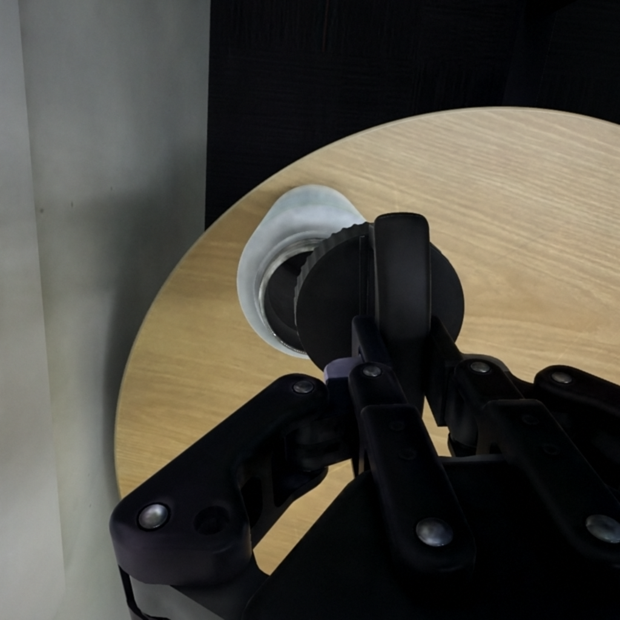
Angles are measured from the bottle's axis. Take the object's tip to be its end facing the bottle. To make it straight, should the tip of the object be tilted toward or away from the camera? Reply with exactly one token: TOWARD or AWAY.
AWAY
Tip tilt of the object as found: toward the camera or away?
As found, the tip is tilted 3.7° toward the camera.
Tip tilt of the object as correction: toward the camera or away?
As correction, the tip should be tilted 3.7° away from the camera.
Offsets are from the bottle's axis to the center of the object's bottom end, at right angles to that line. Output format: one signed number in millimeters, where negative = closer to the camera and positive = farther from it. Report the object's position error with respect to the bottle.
-4.8
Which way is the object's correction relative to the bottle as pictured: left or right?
Left
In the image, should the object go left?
Yes
